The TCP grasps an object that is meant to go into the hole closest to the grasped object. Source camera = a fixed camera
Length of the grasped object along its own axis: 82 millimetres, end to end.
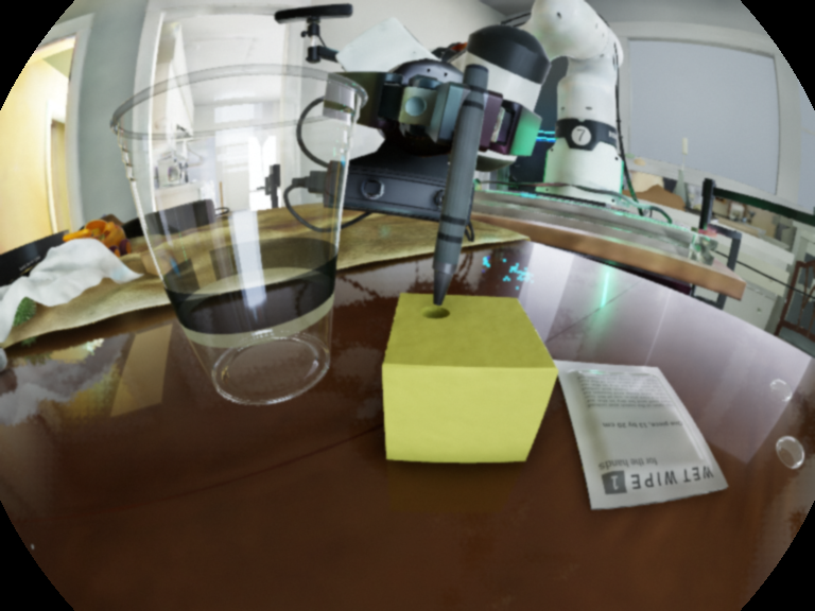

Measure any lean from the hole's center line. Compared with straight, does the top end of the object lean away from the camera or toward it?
away

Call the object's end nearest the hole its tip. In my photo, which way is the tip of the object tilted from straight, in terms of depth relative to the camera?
Toward the camera

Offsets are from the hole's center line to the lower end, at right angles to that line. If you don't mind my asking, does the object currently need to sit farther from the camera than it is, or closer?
closer

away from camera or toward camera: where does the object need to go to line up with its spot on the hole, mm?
toward camera, 2.4 mm

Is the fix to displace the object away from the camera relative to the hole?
No

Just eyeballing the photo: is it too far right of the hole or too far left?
It's too far right.

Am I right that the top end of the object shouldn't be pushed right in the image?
Yes
